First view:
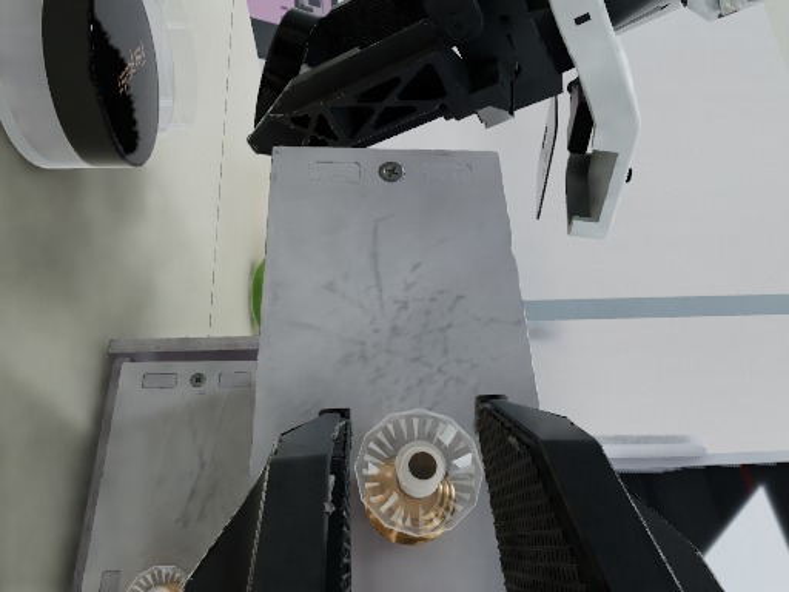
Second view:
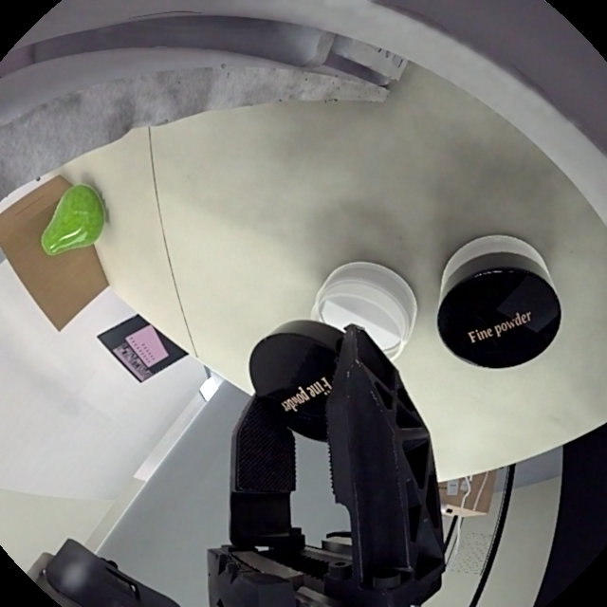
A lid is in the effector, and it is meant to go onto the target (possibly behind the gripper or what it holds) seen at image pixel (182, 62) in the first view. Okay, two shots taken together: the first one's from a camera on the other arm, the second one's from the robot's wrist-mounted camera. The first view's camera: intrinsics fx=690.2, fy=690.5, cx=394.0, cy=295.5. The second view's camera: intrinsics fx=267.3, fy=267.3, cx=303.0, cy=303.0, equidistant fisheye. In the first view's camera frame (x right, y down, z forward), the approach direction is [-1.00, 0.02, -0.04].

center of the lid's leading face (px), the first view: (277, 82)
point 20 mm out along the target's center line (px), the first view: (239, 62)
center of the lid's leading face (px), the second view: (318, 378)
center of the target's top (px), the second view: (355, 333)
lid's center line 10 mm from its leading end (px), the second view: (306, 394)
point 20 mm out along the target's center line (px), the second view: (339, 365)
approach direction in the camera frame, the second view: [0.46, -0.63, 0.63]
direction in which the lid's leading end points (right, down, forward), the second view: [0.48, -0.37, 0.79]
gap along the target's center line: 33.0 mm
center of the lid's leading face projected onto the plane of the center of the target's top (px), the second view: (348, 322)
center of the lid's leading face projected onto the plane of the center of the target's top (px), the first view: (185, 83)

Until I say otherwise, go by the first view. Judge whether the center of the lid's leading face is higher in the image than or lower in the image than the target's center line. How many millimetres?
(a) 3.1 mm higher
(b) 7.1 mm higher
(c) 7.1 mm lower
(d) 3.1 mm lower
c

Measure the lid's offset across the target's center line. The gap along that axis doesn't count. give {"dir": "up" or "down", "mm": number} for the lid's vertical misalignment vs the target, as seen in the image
{"dir": "down", "mm": 7.1}

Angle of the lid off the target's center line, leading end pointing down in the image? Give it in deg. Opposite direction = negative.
-17

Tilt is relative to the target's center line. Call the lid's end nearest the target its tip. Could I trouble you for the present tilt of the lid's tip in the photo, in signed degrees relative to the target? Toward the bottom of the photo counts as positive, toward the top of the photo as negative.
-17°

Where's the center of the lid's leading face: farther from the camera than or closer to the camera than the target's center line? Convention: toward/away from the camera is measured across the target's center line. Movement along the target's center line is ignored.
farther

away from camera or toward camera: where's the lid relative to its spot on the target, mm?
away from camera, 1.1 mm

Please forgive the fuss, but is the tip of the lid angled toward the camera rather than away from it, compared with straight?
No
